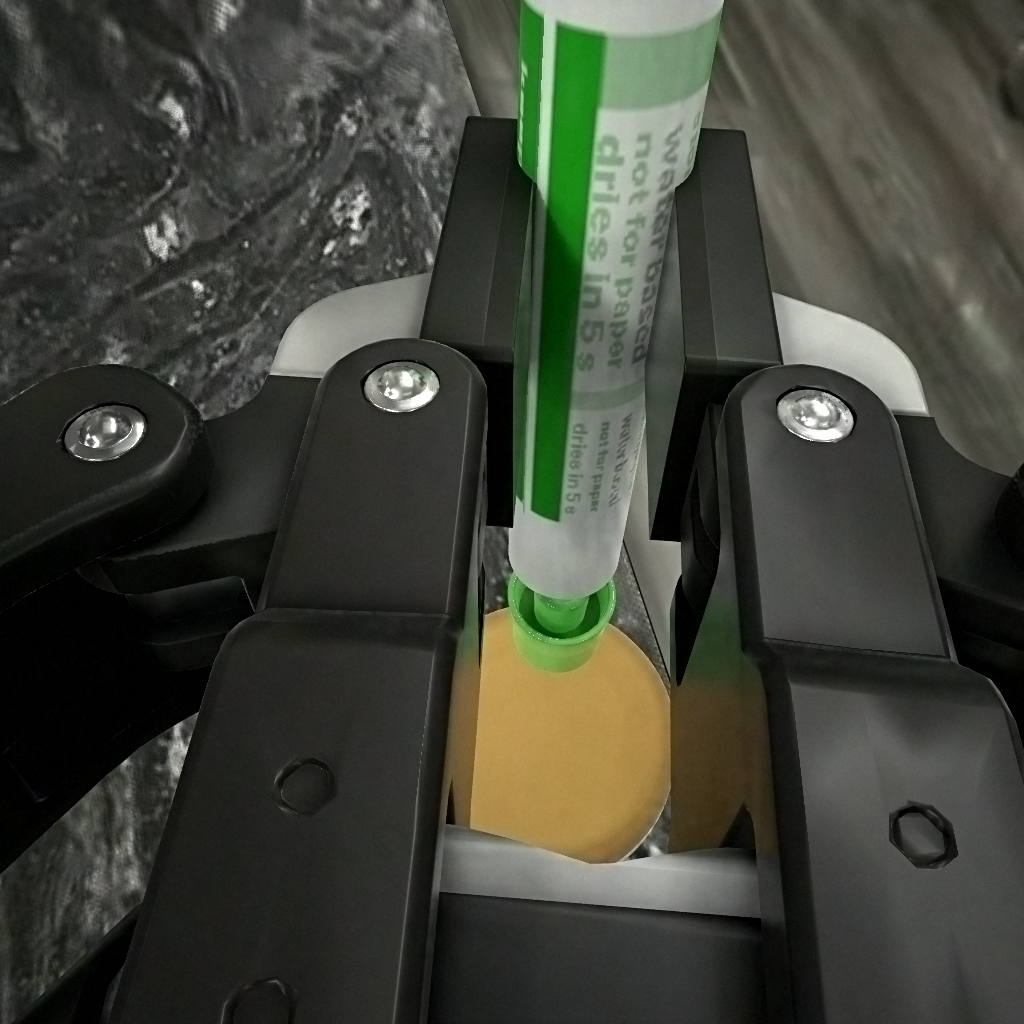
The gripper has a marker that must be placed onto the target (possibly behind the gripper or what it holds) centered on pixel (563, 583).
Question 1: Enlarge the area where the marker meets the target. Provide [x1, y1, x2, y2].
[450, 410, 670, 630]
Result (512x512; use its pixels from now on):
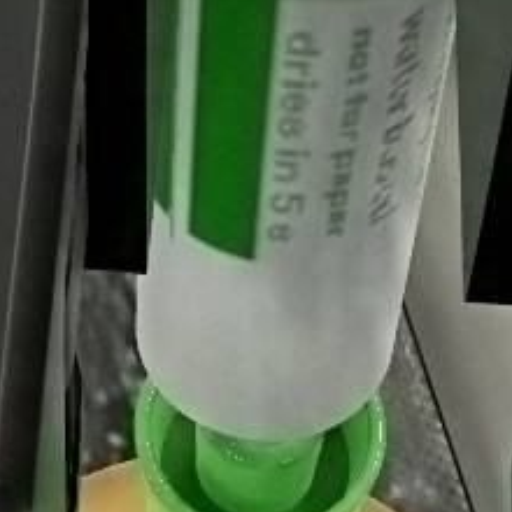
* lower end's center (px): (263, 338)
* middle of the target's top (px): (263, 403)
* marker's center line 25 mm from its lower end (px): (290, 82)
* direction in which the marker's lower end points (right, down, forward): [-0.02, 0.62, 0.78]
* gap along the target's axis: 13.1 mm
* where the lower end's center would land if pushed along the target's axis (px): (256, 404)
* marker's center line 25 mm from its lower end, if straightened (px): (283, 173)

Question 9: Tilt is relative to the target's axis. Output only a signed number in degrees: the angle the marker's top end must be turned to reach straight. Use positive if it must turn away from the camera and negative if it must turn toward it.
-14.3

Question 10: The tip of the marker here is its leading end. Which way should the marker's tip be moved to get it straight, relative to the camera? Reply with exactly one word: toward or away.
away

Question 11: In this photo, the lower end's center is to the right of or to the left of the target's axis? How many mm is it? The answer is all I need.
left, 0.5 mm
